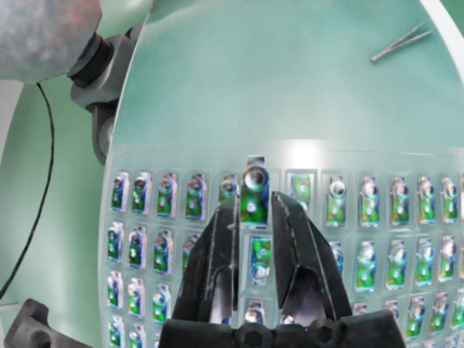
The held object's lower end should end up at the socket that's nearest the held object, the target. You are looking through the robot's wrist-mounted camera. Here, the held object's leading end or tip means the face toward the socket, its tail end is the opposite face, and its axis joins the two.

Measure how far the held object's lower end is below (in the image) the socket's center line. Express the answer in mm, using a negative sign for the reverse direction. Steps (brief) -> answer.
Leading end at [254, 190], socket at [263, 199]
Gap along the axis ≈ 39.9 mm
Pushed straight in, it lands at [263, 198]
Its miss has a component of 0.2 px toward the top of the picture
Scale that way ≈ 1.55 px/mm
Offset = 0.2 / 1.55 = 0.1 mm
Answer: -0.1
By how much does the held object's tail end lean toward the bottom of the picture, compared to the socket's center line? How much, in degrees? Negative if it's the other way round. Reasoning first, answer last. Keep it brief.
Leading end at [254, 190]
10 mm back along its center line: [255, 194]
If it were straight, that would be at [251, 187]
The difference has a component of 7.2 px toward the bottom of the picture
At about 2.3 px/mm, that's 7.2 / 2.3 = 3.1 mm
Its tail end leans asin(3.1 / 10) = 18° that way, so its leading end points toward the top of the picture
Answer: 18
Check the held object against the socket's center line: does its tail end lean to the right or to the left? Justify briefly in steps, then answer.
Leading end at [254, 190]
10 mm back along its center line: [255, 194]
If it were straight, that would be at [251, 187]
The difference has a component of 4.3 px to the right
At about 2.3 px/mm, that's 4.3 / 2.3 = 1.9 mm
Its tail end leans asin(1.9 / 10) = 11° that way, so its leading end points to the left
Answer: Right
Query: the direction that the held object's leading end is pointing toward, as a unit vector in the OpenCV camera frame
[0.04, -0.11, 0.99]
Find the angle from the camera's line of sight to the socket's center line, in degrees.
8°
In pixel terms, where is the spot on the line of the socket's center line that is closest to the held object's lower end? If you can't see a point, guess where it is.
[254, 190]
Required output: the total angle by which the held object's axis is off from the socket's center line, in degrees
21°
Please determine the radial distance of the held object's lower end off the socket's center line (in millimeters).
0.3 mm
